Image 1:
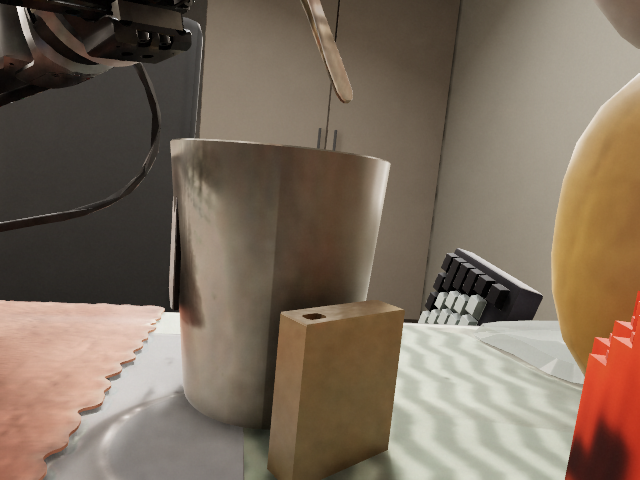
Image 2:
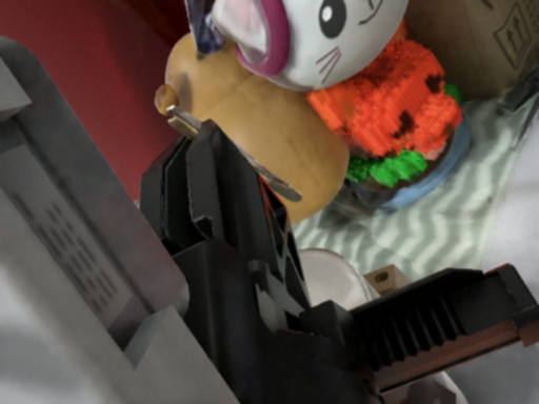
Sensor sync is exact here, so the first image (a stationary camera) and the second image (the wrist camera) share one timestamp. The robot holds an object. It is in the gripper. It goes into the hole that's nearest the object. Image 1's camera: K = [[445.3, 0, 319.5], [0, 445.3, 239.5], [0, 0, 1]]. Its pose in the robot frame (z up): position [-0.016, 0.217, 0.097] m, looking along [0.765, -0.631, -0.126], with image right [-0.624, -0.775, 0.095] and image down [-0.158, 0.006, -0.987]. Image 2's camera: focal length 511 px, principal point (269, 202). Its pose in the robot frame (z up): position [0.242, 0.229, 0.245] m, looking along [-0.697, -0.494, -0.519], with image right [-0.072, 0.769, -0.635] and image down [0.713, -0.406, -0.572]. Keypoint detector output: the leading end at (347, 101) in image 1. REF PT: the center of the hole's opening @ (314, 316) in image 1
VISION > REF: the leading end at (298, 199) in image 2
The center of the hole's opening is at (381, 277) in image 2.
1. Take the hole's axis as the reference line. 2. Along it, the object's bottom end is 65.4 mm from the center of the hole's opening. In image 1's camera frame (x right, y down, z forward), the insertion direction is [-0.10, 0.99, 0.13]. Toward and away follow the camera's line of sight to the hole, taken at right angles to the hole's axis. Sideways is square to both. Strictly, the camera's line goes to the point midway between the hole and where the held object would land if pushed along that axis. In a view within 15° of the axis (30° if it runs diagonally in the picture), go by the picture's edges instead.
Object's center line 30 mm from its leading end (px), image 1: (313, 10)
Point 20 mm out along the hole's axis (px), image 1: (320, 253)
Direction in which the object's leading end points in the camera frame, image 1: [0.33, 0.94, -0.11]
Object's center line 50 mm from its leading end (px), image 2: (242, 161)
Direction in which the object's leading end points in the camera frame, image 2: [0.45, 0.27, 0.85]
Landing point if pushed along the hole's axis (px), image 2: (377, 273)
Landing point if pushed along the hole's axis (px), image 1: (325, 318)
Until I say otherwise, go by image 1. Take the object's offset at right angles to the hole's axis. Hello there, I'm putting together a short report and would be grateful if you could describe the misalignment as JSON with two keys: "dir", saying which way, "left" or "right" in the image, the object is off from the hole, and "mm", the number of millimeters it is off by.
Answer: {"dir": "right", "mm": 4}
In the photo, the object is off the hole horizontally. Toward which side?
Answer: The right side
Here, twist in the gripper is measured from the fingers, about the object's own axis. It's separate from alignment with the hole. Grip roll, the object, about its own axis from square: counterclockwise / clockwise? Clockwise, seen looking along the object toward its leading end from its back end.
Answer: Clockwise
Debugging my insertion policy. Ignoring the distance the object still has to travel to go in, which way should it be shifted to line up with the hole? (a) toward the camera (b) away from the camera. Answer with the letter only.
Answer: b
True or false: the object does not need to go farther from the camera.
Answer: False
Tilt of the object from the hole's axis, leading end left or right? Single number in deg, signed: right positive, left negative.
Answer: +24.8
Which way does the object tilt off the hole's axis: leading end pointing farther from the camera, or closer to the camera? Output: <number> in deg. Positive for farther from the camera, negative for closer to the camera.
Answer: -13.5
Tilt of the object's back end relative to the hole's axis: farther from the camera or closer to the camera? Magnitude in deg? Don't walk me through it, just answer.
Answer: Farther, 13.5°
